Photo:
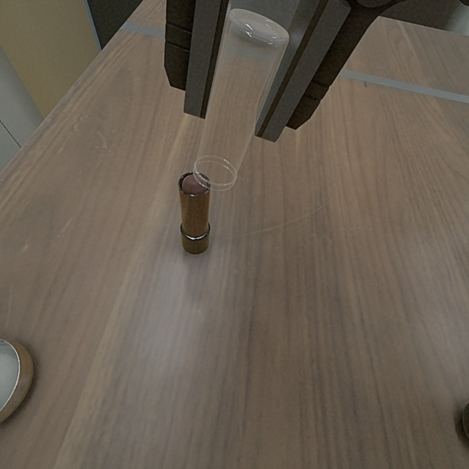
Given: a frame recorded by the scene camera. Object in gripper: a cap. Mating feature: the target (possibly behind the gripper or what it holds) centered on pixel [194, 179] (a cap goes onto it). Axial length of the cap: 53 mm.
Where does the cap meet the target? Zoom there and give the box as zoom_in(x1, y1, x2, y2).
zoom_in(160, 100, 280, 220)
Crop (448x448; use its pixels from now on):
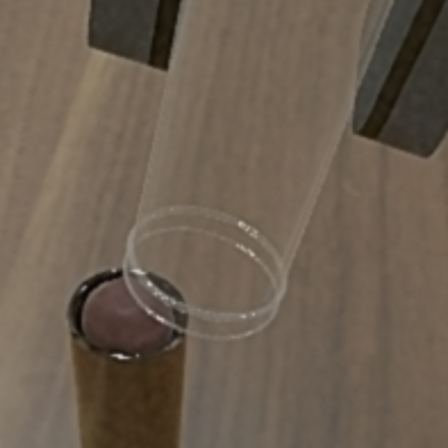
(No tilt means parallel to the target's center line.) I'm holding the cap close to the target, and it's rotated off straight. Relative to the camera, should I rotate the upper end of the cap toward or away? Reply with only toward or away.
toward
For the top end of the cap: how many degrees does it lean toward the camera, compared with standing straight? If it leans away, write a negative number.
-7°
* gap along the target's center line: 8.1 mm
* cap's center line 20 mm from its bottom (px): (249, 125)
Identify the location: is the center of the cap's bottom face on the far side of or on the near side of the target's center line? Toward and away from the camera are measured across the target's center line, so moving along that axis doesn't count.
near side
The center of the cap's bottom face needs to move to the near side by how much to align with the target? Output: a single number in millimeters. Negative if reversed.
-4.8
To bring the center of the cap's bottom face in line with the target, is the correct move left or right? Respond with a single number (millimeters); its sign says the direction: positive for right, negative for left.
-8.7
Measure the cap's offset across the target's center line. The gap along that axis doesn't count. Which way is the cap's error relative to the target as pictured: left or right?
Right
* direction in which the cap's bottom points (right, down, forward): [-0.29, 0.58, 0.76]
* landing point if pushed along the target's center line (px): (198, 329)
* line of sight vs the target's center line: 42 degrees
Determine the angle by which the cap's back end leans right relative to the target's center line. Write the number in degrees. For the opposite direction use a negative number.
10
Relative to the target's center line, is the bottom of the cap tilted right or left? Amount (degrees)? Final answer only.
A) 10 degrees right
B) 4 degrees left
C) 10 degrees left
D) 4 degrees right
C
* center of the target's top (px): (127, 295)
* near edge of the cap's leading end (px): (204, 338)
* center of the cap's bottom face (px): (202, 282)
